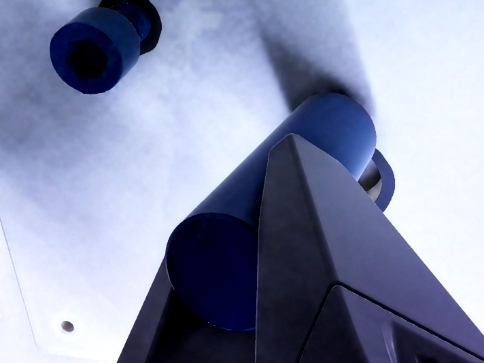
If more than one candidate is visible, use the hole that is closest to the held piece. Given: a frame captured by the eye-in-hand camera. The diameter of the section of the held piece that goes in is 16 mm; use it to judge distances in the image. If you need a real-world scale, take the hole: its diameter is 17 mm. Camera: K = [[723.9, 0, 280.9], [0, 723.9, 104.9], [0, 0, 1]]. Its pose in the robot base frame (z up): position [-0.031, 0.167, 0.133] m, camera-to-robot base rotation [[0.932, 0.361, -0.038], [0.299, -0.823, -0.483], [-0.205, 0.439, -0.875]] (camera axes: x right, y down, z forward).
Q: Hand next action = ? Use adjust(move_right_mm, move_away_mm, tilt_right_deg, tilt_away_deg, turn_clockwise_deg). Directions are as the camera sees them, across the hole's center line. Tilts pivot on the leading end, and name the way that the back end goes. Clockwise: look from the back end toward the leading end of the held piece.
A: adjust(3.0, 11.8, 9, 5, 0)
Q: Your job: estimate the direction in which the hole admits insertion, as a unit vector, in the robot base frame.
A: [0.00, 0.00, -1.00]
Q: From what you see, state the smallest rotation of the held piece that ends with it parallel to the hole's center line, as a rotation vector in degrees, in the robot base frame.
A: [4, 10, 0]
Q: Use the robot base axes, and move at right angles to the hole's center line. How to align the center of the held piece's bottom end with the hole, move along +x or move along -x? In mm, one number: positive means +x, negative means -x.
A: 4.3
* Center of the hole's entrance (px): [336, 181]
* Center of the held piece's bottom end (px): [333, 134]
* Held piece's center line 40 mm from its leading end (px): [249, 238]
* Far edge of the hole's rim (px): [326, 216]
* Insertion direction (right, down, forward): [0.21, -0.44, 0.87]
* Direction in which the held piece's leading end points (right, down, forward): [0.34, -0.31, 0.89]
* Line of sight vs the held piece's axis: 26 degrees
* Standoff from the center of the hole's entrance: 3.6 mm
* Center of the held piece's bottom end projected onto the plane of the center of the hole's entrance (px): [336, 125]
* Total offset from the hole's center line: 12.2 mm
